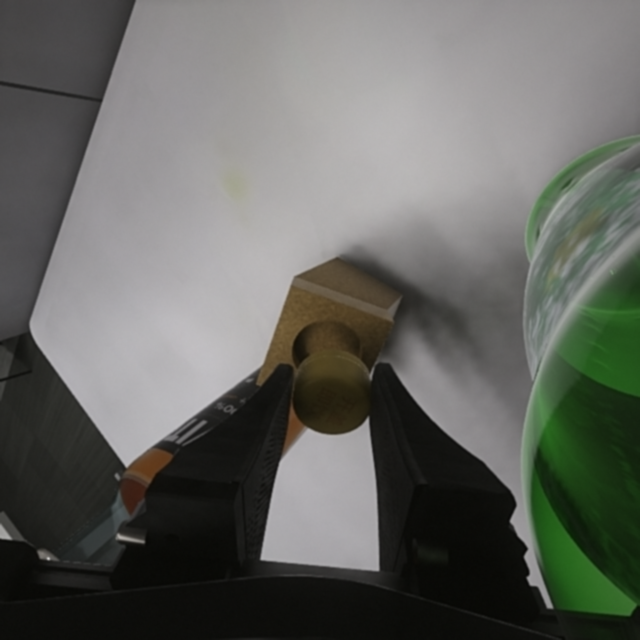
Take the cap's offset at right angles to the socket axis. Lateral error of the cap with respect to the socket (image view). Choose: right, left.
Right

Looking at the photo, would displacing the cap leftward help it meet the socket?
Yes

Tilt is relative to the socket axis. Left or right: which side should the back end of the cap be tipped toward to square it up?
Right

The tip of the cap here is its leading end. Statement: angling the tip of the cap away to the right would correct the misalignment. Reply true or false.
false

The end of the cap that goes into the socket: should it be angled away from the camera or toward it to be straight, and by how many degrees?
Away from the camera, 9°

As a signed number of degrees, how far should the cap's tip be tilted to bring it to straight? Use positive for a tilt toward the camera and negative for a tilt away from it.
-9°
